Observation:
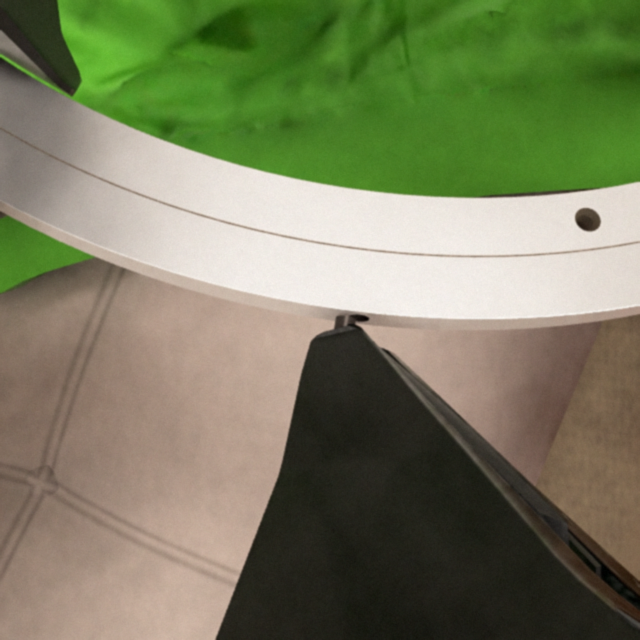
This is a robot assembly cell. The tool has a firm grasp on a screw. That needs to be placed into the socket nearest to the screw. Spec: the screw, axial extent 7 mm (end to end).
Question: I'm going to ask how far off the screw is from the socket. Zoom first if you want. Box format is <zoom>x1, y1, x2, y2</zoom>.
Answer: <zoom>310, 250, 410, 350</zoom>
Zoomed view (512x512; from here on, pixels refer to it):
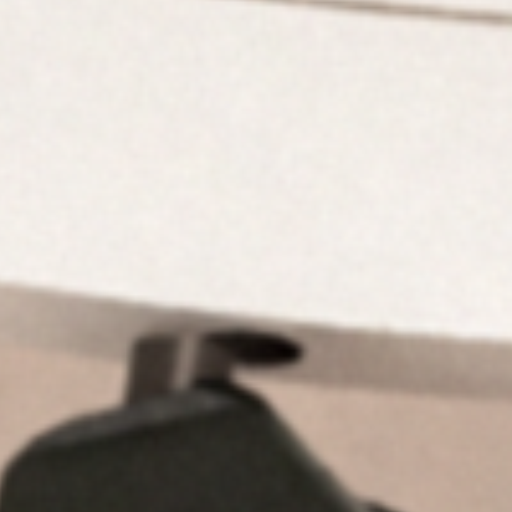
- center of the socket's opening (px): (249, 348)
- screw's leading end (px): (182, 353)
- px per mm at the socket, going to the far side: 8.3
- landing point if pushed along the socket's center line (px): (185, 324)
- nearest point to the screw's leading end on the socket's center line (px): (247, 377)
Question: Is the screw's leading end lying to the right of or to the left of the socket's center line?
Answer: left
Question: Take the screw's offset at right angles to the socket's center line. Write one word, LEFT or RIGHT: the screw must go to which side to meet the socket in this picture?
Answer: RIGHT
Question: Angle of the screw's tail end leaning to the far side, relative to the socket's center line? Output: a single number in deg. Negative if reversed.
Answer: 0
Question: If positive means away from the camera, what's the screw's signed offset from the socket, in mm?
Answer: -2 mm
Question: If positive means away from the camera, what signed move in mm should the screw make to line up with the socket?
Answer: +2 mm
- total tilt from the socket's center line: 2°
